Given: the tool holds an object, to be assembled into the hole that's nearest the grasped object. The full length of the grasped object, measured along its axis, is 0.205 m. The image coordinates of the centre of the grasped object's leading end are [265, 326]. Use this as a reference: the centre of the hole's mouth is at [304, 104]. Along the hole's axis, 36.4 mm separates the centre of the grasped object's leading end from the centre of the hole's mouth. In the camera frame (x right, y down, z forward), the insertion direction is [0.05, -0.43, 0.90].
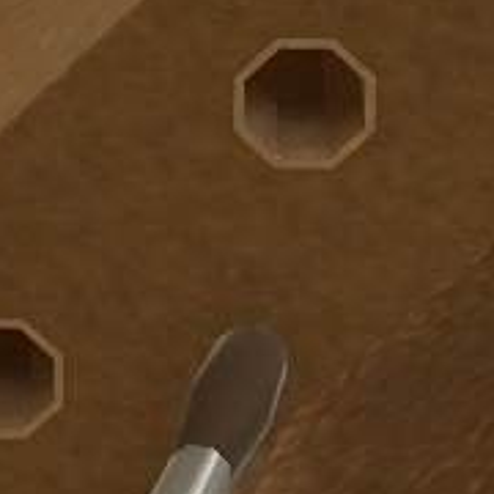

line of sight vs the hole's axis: 23 deg
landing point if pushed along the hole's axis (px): [262, 128]
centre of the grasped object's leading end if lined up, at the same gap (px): [313, 299]
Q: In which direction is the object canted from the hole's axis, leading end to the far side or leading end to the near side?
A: near side
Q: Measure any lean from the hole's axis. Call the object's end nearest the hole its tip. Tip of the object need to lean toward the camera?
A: No
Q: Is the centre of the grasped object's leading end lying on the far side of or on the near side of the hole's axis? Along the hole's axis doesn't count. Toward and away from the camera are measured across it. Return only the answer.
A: far side
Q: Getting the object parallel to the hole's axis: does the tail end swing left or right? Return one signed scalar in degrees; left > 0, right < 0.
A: -15
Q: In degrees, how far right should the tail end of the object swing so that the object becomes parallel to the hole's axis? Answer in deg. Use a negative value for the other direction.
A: 15
